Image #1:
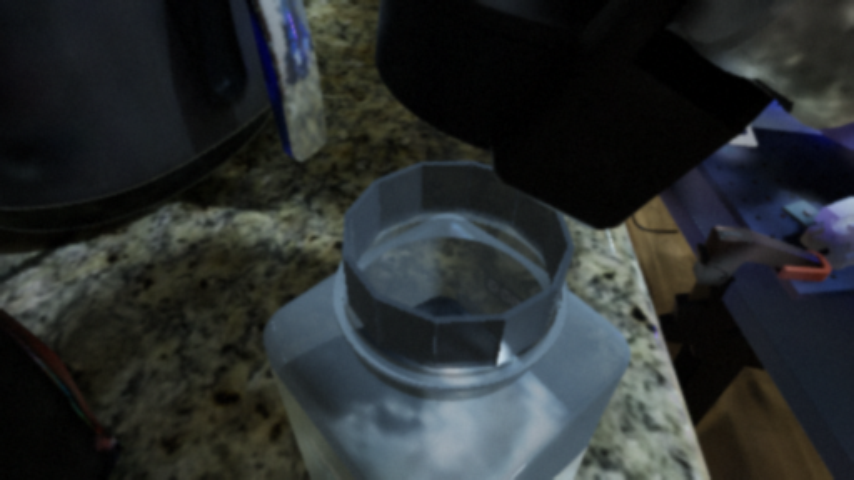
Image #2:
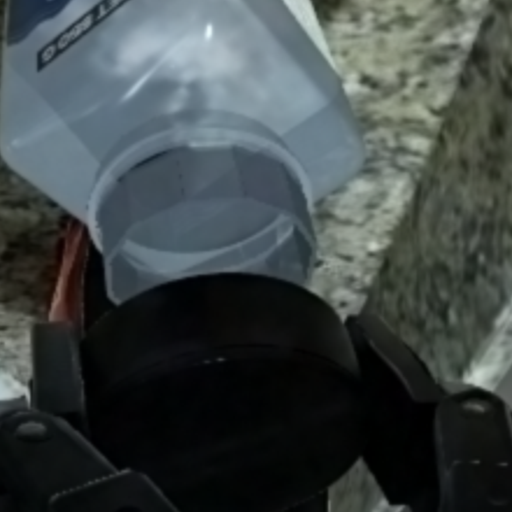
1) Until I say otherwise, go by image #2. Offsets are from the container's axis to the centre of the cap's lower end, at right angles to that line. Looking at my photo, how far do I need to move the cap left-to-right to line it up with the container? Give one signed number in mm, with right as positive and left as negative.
+3.0 mm

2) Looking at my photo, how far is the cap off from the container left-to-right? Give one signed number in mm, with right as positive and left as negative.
-3.0 mm

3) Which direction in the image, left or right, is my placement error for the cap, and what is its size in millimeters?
Left, 3.0 mm

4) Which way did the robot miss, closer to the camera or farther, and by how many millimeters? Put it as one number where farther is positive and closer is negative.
-12.8 mm

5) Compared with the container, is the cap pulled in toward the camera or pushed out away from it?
Pulled in

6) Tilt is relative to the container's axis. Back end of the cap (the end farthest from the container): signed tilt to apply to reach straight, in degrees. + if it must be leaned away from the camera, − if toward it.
6°

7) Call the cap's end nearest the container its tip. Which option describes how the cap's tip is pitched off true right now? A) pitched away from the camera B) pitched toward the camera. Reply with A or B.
A

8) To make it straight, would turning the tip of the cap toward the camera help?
Yes
